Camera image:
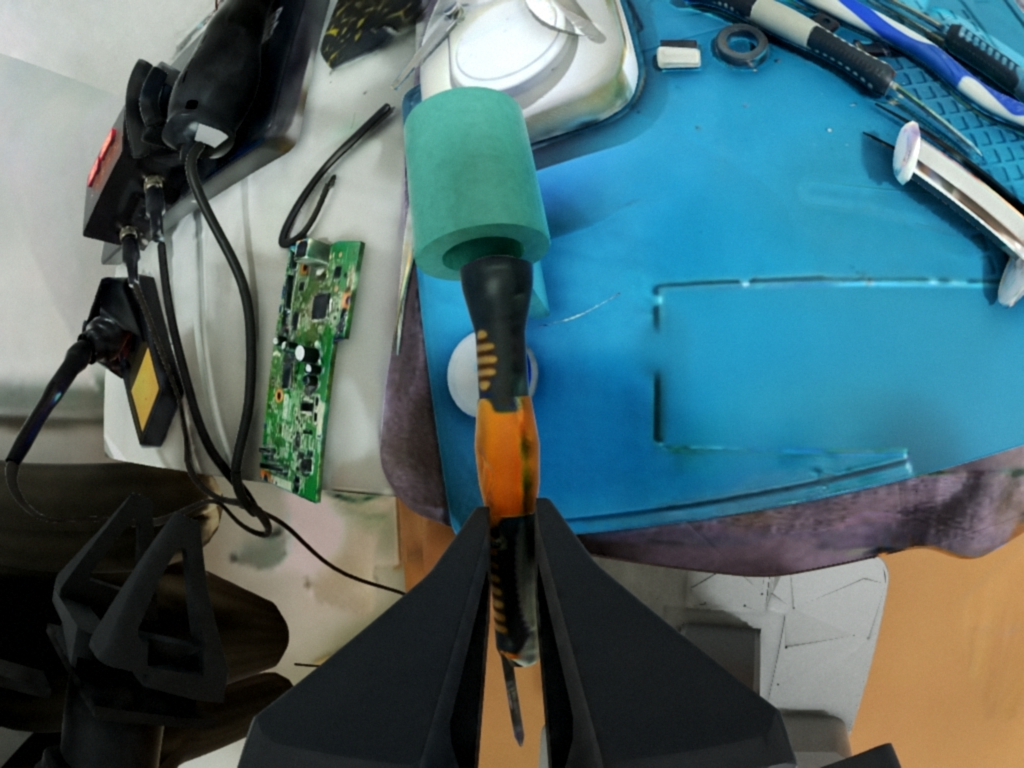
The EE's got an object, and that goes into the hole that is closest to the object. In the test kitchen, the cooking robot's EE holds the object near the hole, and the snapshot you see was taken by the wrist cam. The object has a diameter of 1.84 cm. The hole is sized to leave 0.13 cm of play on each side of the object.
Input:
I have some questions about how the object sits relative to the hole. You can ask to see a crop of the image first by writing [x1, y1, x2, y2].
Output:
[290, 150, 670, 530]
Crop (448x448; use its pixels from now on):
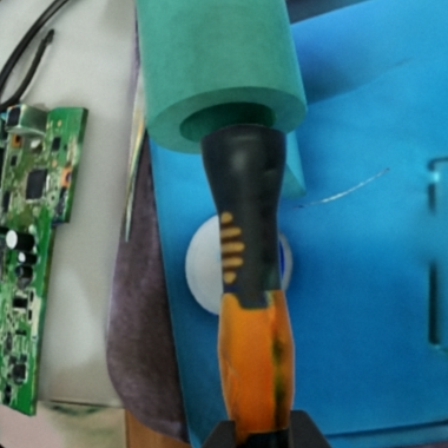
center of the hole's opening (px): (228, 124)
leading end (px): (242, 131)
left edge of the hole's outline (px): (179, 132)
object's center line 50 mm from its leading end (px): (257, 373)
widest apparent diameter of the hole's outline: 99 px
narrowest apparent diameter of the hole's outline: 40 px
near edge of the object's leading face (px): (241, 119)
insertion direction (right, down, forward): [-0.15, -0.98, 0.15]
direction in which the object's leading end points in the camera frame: [-0.06, -1.00, 0.04]
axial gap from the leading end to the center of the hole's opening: 3 mm
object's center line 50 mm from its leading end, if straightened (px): (281, 372)
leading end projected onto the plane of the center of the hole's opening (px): (241, 119)
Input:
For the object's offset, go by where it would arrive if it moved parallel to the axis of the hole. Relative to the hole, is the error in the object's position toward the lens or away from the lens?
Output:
Toward the lens
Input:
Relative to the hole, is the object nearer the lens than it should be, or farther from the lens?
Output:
Nearer
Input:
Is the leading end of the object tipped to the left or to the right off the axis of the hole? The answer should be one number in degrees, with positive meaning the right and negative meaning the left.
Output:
5
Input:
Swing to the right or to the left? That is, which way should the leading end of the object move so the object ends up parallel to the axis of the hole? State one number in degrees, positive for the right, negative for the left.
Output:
-5
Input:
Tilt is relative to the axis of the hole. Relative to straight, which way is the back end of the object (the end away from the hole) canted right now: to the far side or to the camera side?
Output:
Far side
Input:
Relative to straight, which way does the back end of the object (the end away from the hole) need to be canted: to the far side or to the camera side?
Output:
Camera side
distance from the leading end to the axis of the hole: 3 mm
